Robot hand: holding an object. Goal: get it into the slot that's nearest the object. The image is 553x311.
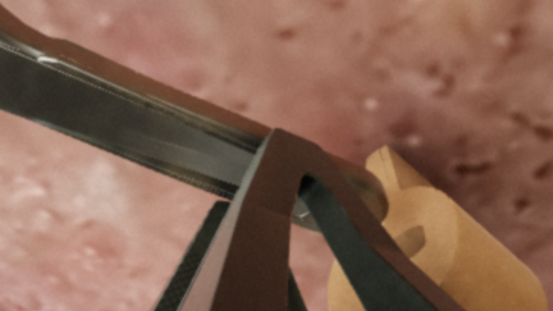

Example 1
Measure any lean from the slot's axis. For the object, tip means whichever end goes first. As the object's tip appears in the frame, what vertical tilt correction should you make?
Tip tilted down
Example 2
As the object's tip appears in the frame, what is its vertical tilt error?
Tip tilted up
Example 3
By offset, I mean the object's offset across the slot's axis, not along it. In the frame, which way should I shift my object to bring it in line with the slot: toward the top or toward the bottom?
bottom
